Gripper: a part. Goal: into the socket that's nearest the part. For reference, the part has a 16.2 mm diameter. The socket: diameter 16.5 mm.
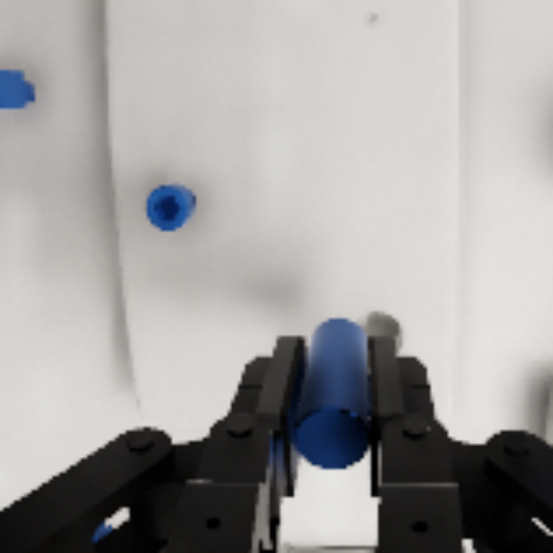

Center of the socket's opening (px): (376, 337)
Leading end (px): (339, 343)
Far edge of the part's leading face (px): (339, 369)
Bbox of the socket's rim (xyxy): [349, 312, 403, 362]
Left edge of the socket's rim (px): (349, 337)
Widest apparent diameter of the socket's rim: 54 px
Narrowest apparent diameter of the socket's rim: 50 px
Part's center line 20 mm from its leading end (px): (336, 376)
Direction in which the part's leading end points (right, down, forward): [0.02, -0.30, 0.95]
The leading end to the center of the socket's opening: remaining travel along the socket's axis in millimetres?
Hard to tell from this far: about 9 to 30 mm. A closer look would settle it.
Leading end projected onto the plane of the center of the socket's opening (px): (341, 322)
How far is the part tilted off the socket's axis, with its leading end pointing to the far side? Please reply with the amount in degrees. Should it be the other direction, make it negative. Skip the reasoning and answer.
-3
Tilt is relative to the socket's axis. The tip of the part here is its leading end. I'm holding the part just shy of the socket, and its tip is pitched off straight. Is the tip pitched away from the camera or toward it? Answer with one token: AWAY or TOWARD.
TOWARD
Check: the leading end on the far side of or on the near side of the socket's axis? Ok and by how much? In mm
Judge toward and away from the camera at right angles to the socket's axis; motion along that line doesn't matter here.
5 mm to the near side
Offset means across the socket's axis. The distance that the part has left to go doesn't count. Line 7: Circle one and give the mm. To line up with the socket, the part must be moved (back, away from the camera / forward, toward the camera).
Back, away from the camera, 5 mm
